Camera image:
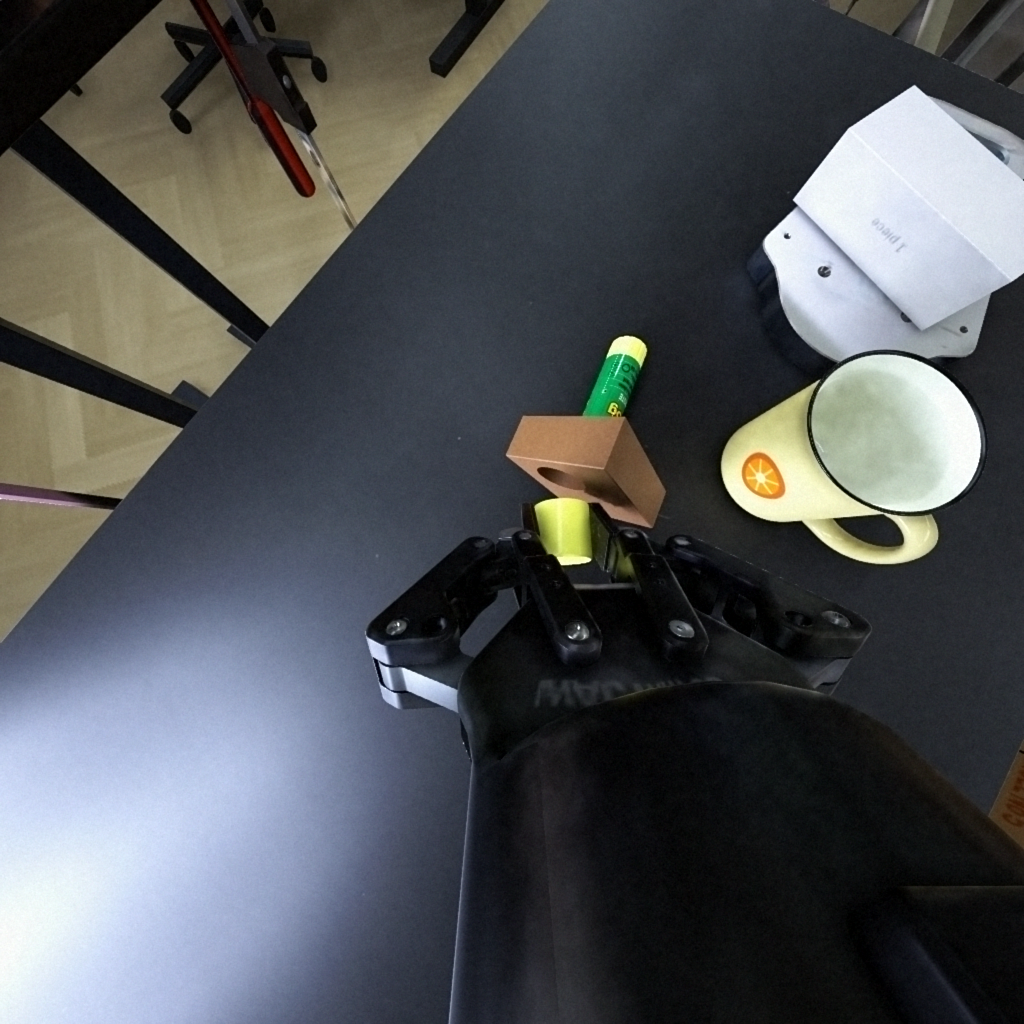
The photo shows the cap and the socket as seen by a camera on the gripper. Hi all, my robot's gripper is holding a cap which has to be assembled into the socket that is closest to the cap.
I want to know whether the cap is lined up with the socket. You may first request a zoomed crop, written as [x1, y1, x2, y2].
[480, 440, 640, 600]
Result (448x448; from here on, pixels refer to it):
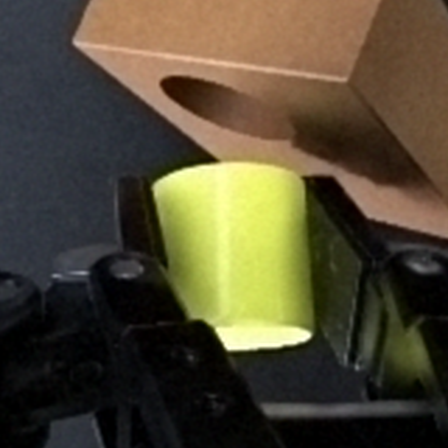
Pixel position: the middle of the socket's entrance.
(226, 109)
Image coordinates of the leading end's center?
(226, 189)
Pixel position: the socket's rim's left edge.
(159, 83)
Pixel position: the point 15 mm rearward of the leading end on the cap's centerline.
(230, 262)
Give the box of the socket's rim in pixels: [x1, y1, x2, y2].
[160, 75, 296, 140]
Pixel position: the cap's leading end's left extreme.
(150, 189)
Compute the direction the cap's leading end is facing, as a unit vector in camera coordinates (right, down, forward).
[0.00, -0.95, 0.31]
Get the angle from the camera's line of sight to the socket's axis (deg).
74
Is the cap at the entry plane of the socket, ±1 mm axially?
no
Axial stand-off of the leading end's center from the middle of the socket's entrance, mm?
19.0 mm
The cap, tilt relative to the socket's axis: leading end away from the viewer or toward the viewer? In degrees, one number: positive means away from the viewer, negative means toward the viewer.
10
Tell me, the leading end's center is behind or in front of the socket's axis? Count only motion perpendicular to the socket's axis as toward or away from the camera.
in front
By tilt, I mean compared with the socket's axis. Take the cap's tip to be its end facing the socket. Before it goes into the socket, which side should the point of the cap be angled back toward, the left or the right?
It should be angled back toward the right.
